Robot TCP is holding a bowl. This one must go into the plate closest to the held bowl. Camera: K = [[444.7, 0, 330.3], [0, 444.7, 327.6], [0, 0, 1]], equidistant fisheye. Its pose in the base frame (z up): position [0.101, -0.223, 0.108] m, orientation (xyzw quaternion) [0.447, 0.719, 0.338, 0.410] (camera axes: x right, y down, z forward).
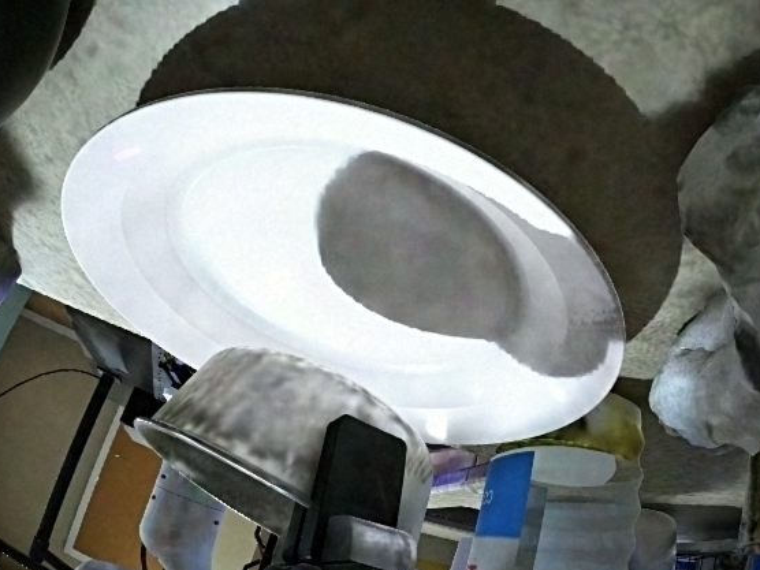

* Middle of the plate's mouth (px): x=316, y=345
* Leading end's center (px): x=321, y=418
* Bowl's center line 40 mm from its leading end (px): x=269, y=510
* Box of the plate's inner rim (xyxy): [66, 98, 617, 440]
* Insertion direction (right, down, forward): [0.29, -0.85, 0.43]
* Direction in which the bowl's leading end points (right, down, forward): [0.44, -0.73, 0.52]

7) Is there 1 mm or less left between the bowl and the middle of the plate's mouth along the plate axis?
No
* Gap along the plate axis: 2.9 cm
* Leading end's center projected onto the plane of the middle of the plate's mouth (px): x=342, y=352

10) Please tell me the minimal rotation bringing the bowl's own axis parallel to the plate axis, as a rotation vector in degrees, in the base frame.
[-12, 5, 0]

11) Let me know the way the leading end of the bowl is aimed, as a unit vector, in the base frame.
[0.09, 0.20, -0.98]

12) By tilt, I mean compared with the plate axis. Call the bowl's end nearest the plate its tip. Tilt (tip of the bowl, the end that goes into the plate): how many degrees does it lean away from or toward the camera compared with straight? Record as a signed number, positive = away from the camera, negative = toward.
7°

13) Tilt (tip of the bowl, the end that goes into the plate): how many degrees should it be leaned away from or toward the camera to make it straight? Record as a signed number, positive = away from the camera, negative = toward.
-7°

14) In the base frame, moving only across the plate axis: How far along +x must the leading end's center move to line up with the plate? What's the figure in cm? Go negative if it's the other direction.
0.3

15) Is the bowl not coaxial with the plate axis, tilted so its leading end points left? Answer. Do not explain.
No

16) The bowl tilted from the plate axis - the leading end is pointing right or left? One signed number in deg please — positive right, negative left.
11

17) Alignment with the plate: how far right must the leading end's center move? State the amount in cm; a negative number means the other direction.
-1.1

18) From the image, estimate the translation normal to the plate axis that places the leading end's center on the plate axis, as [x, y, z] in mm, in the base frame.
[2.8, -10.6, 0.0]
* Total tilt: 13°
